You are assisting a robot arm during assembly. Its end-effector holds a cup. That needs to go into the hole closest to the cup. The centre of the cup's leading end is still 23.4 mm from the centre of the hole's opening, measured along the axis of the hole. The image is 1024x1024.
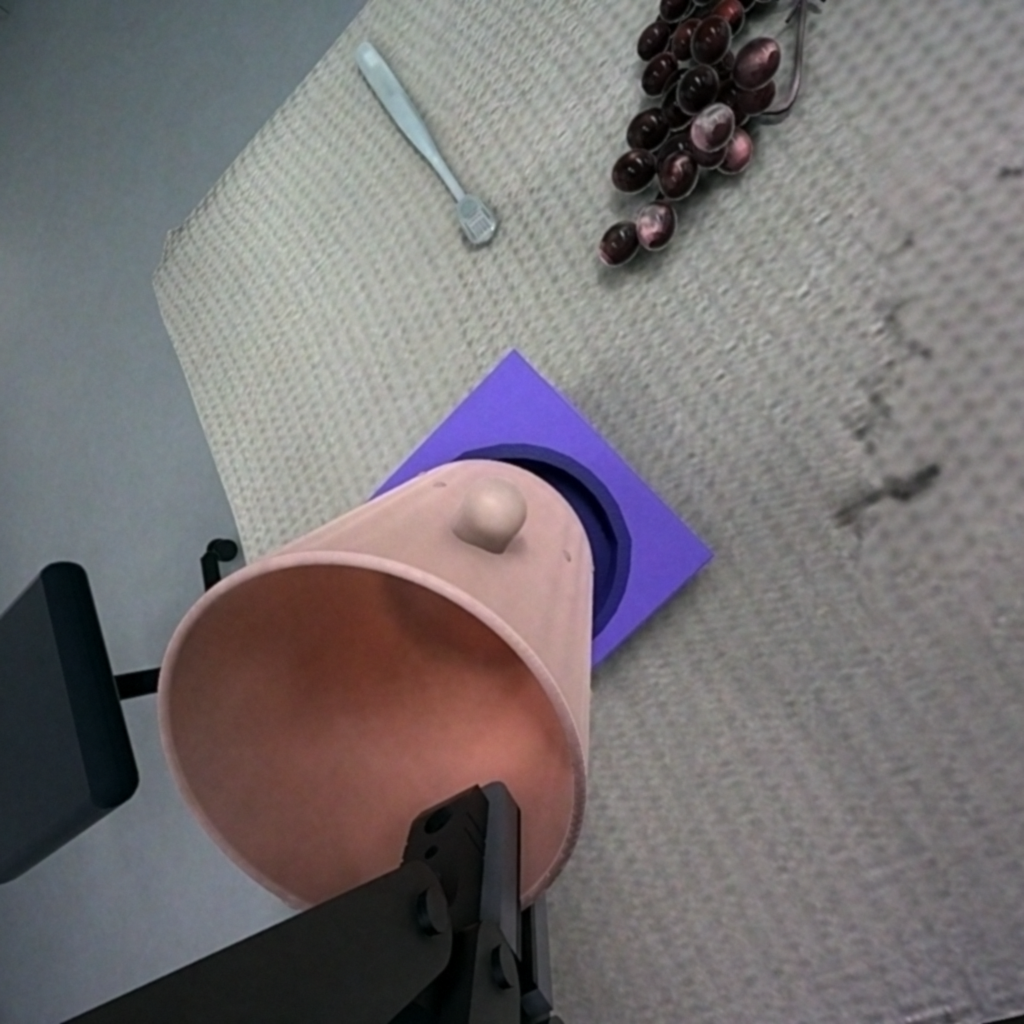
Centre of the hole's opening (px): (515, 559)
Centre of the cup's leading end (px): (483, 565)
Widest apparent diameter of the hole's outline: 207 px
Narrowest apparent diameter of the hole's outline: 199 px
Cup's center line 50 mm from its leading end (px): (439, 635)
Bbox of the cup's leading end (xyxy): [382, 460, 591, 661]
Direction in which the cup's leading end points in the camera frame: [0.18, -0.27, 0.95]
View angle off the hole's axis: 14°
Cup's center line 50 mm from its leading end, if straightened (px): (475, 615)
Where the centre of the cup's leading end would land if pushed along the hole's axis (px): (486, 550)

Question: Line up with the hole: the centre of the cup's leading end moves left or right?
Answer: Right

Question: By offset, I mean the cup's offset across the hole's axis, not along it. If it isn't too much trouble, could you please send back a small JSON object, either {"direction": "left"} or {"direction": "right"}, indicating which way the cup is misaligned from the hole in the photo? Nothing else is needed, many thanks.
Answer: {"direction": "left"}

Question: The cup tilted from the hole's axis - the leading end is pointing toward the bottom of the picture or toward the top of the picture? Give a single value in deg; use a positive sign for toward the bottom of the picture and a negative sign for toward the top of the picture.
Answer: -7

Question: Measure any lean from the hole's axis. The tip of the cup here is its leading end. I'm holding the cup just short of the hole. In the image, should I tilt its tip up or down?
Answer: Down

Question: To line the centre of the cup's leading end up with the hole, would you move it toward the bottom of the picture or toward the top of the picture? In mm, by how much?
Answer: Down, 3.8 mm

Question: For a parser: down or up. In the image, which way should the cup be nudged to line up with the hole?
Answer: down

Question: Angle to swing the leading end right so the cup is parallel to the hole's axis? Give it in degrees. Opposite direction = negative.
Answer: -11

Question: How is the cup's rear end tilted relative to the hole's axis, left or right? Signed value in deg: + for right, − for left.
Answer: -11
